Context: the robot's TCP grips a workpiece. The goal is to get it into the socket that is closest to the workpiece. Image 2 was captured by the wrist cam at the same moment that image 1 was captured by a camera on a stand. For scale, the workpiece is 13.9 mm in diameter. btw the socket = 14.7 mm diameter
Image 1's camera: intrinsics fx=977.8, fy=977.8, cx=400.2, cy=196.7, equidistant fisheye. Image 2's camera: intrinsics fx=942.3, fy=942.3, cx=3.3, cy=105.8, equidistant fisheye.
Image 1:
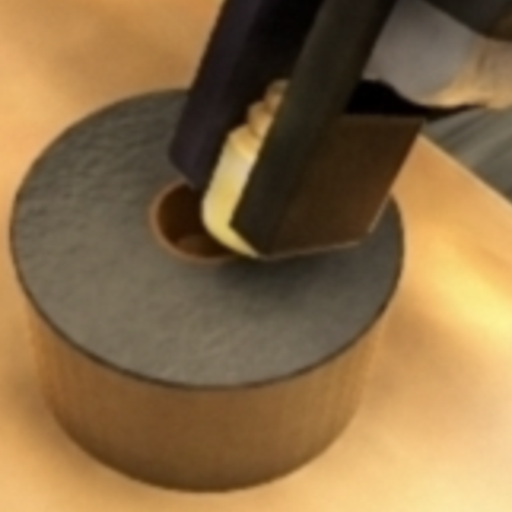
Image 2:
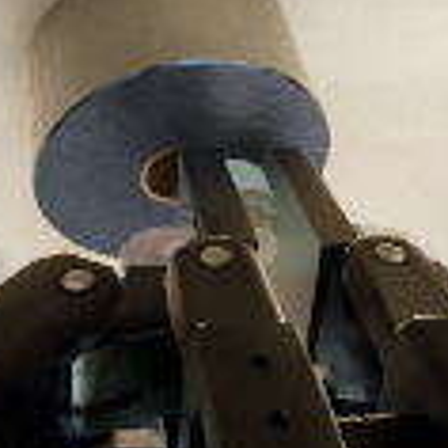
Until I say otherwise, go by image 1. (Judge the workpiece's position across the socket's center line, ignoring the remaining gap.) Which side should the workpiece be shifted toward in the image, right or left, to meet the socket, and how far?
Left, 5.6 mm
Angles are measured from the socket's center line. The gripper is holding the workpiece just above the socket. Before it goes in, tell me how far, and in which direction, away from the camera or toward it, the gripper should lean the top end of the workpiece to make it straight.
18 degrees, toward the camera
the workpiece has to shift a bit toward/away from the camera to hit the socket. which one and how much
away, 6.0 mm
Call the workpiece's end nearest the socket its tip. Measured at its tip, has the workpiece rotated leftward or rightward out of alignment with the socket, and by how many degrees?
Leftward, 14°
